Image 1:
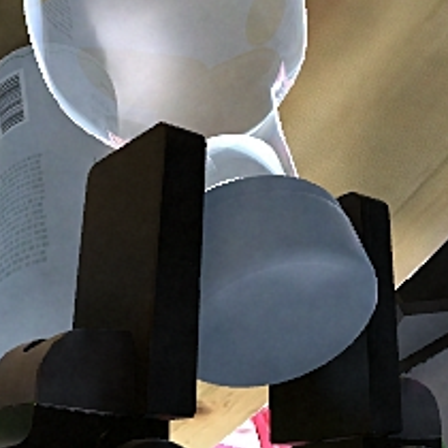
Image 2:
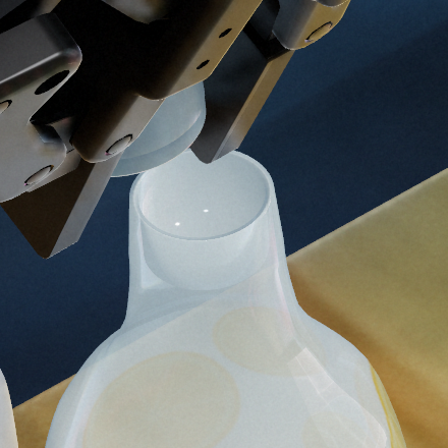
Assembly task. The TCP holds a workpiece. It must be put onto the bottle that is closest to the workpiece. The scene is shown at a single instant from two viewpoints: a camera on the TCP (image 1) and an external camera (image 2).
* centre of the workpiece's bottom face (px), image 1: [247, 251]
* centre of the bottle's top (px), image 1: [239, 225]
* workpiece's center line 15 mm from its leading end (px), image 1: [278, 328]
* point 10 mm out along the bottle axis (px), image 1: [254, 268]
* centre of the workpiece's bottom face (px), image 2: [116, 120]
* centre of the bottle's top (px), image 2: [201, 194]
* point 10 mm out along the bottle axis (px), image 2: [197, 149]
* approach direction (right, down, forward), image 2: [0.06, 0.73, 0.69]
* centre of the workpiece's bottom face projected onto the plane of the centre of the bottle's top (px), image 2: [123, 196]
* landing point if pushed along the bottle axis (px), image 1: [220, 175]

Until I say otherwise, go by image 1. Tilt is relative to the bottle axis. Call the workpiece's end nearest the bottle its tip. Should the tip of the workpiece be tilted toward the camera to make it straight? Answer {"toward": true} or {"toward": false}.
{"toward": true}

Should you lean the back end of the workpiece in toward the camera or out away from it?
away

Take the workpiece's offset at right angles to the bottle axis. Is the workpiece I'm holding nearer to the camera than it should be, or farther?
It's nearer than it should be.

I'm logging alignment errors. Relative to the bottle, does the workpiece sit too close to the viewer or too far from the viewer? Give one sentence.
It sits too close to the viewer.

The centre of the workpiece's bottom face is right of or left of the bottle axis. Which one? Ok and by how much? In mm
0 mm

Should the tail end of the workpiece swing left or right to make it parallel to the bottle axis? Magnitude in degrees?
left, 2°

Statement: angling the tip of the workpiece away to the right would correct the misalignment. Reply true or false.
true

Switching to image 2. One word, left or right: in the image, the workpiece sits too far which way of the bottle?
left

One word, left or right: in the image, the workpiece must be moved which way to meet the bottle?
right
